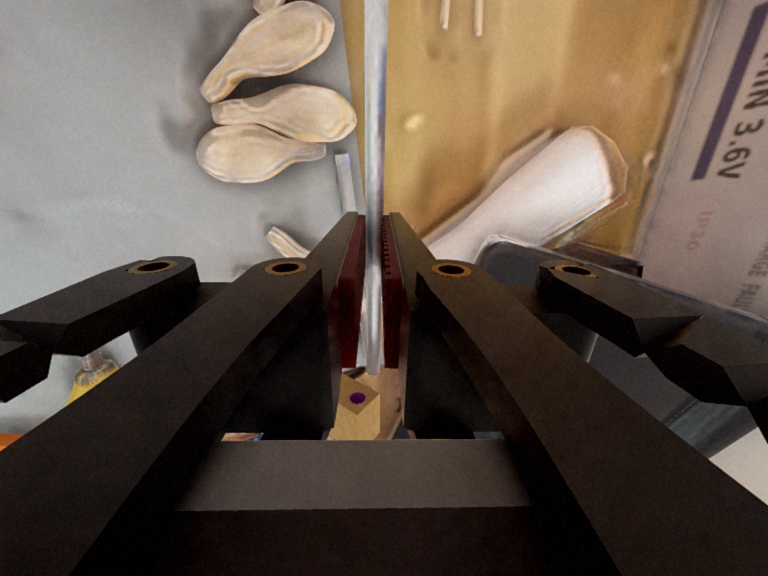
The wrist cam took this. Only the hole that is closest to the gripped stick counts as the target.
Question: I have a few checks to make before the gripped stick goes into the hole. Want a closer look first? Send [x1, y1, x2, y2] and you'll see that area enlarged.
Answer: [310, 320, 450, 460]
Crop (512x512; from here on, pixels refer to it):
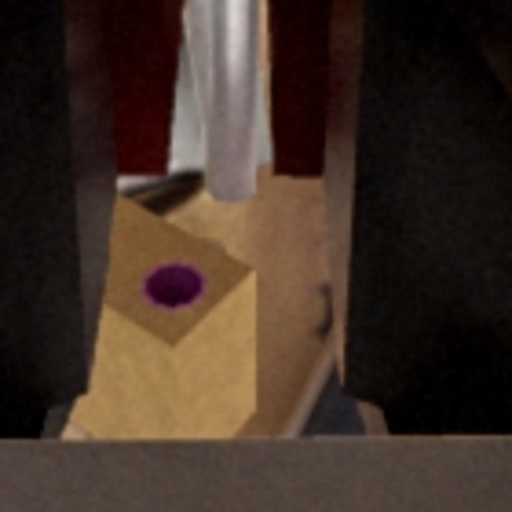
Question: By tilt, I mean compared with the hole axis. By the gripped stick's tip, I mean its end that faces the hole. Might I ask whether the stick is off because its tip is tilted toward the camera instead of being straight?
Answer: No
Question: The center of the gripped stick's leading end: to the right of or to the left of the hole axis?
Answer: Right
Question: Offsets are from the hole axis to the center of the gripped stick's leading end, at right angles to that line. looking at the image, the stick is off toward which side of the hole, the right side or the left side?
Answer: the right side
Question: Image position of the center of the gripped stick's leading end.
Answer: (231, 186)
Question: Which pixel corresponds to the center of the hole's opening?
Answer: (174, 285)
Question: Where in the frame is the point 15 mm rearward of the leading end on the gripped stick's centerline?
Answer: (231, 99)
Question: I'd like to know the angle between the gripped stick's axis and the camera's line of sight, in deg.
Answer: 47
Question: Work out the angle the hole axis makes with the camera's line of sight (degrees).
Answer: 46
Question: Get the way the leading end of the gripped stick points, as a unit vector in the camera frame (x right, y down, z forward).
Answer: [-0.02, 0.89, 0.46]
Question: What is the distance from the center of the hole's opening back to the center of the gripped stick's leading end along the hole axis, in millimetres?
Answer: 18
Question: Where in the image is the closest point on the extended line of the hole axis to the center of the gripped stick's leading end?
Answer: (170, 187)
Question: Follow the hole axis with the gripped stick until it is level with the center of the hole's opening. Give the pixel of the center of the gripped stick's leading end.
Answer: (231, 284)
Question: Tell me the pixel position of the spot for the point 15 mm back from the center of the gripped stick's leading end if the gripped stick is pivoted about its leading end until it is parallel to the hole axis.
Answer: (230, 95)
